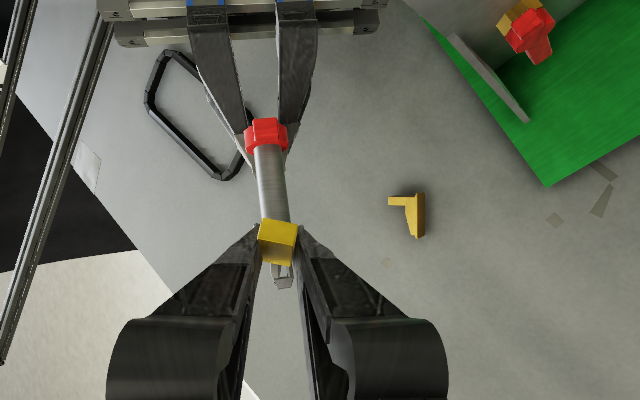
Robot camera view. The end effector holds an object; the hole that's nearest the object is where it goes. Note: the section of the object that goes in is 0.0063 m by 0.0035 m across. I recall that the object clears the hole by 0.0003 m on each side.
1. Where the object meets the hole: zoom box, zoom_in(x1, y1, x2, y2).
zoom_in(230, 240, 330, 340)
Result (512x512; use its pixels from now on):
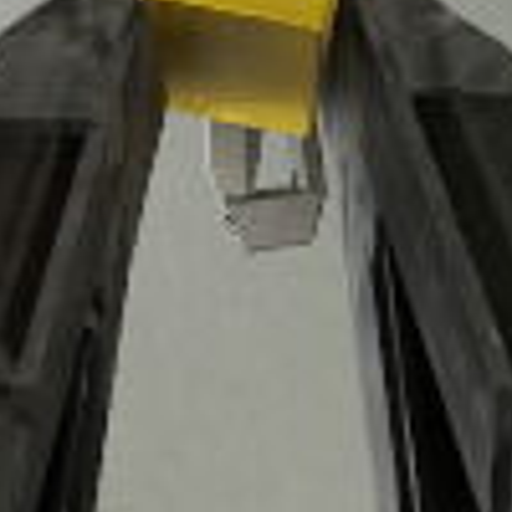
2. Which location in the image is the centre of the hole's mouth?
(265, 130)
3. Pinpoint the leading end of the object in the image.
(235, 172)
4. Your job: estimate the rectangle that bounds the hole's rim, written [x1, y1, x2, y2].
[231, 67, 299, 194]
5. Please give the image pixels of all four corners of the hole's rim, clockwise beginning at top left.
(231, 74), (285, 67), (299, 186), (245, 194)
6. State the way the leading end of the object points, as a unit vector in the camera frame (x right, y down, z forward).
[-0.10, 0.44, 0.89]
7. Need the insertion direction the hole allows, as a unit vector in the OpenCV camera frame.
[-0.11, 0.23, 0.97]
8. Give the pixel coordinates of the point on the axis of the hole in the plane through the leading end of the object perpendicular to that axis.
(266, 126)
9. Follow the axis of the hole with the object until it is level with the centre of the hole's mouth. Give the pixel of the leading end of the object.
(235, 174)
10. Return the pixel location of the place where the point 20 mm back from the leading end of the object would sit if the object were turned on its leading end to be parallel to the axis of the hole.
(237, 155)
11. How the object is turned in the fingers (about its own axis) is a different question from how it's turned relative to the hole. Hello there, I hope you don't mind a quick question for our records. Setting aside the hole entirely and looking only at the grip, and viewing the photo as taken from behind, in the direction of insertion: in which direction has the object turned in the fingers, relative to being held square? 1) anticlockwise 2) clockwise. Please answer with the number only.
2
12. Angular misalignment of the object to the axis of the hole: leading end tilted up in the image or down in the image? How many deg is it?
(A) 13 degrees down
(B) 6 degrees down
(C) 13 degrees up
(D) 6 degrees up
A
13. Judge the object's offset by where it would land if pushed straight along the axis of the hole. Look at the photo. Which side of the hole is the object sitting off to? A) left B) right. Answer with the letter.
A
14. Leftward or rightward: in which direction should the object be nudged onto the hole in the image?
Rightward
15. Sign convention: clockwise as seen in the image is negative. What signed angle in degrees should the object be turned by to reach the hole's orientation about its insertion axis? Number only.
19
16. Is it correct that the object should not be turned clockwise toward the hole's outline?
Yes
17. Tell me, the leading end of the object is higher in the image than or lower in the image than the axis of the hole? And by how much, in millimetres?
4 mm lower
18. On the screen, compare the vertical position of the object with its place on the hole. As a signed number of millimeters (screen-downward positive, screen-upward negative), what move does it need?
-4 mm
